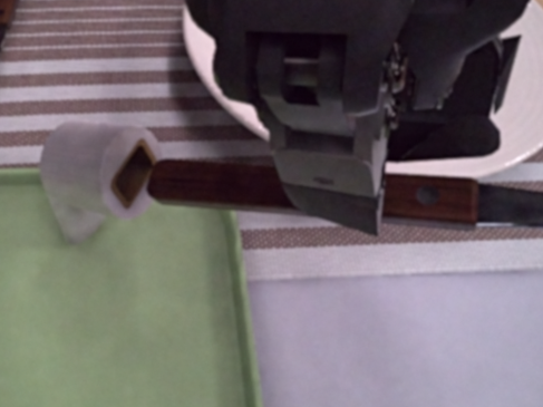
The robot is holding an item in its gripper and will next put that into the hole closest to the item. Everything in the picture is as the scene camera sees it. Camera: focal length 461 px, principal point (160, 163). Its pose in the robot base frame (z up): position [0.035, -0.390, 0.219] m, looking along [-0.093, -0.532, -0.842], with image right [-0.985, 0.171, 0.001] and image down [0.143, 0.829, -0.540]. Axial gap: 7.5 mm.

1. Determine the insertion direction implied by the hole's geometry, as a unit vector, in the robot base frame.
[0.71, -0.55, -0.44]

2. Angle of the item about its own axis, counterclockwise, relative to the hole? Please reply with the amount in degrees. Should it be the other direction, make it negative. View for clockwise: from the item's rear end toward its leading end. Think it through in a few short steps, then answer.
Across its leading end, its midline runs from (148, 197) to (158, 164)
Matched to the hole, that would run from (146, 195) to (160, 166)
So it's rolled about 14° counterclockwise
Answer: 14

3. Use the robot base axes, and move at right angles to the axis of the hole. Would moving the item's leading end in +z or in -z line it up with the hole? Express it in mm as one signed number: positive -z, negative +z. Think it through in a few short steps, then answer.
Move down in the image ≈ -1.5 mm, along [0.32, 0.80, -0.50]
Move away from the camera ≈ -2.4 mm, along [-0.63, -0.22, -0.75]
z: -1.5 × -0.5 + -2.4 × -0.75 = 2.6 mm
Answer: -2.6

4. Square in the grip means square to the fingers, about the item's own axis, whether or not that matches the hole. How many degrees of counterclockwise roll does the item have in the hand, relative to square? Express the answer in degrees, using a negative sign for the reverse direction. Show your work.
Across its leading end, its midline runs from (148, 197) to (158, 164)
Square in the fingers, that would run from (145, 194) to (160, 167)
So it's rolled about 19° counterclockwise
Answer: 19

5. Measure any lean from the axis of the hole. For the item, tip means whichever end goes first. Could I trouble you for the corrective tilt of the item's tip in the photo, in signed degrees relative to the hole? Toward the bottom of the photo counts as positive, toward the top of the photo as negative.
-5°

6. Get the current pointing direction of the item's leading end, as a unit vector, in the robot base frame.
[0.77, -0.47, -0.43]

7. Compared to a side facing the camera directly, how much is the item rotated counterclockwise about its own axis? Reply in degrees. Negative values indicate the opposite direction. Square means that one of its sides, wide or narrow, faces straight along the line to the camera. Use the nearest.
-23

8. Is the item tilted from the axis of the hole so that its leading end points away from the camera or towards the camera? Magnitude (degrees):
4 deg towards

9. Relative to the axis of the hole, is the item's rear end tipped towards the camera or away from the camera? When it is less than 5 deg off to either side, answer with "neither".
neither

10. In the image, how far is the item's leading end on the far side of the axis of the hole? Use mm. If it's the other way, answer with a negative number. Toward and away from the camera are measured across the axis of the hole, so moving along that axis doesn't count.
2.4

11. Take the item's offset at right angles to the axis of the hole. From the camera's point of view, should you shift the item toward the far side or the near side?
The near side

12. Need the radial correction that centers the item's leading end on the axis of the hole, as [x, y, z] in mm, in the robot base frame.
[1.0, -0.7, 2.6]
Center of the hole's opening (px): (134, 173)
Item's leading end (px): (153, 180)
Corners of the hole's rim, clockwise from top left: (140, 141), (154, 164), (128, 204), (112, 183)
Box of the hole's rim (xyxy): [112, 141, 154, 204]
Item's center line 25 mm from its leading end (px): (214, 185)
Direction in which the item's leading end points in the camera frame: [-0.84, -0.05, 0.54]
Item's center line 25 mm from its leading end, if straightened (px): (211, 191)
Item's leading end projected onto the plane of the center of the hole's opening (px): (137, 177)
